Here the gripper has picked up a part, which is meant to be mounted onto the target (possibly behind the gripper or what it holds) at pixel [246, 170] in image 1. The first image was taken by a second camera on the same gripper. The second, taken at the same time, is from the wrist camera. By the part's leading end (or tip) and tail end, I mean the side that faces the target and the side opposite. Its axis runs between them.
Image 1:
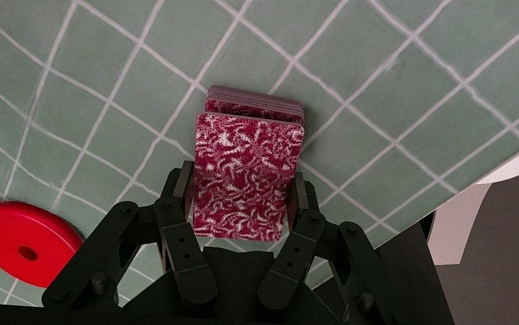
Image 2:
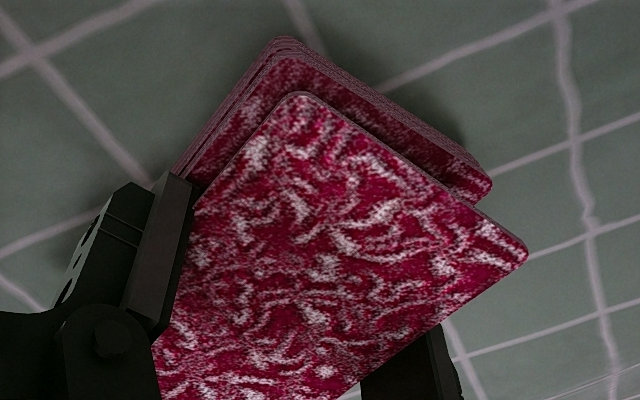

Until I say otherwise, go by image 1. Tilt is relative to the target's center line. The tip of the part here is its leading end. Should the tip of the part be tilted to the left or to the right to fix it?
The tip should be tilted to the right.
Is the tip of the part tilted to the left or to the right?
The tip is tilted to the left.
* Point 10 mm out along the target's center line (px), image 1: (243, 179)
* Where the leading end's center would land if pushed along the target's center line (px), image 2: (275, 258)
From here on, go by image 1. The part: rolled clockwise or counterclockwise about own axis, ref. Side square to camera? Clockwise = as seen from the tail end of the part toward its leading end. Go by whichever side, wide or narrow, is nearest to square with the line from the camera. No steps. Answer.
Clockwise
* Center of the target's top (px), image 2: (275, 257)
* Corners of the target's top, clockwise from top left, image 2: (285, 45), (500, 181), (269, 384), (66, 328)
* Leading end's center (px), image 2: (281, 304)
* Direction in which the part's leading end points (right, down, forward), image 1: [0.00, -0.54, 0.84]
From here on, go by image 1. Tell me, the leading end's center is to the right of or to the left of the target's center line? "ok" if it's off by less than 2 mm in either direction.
ok
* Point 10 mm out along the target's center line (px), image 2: (279, 291)
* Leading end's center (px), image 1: (242, 182)
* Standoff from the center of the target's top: 13.4 mm
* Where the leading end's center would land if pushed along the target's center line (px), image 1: (246, 170)
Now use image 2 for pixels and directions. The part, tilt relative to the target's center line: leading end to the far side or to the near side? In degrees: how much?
Far side, 5°
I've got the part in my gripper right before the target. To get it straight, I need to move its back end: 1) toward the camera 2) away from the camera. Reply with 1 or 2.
2
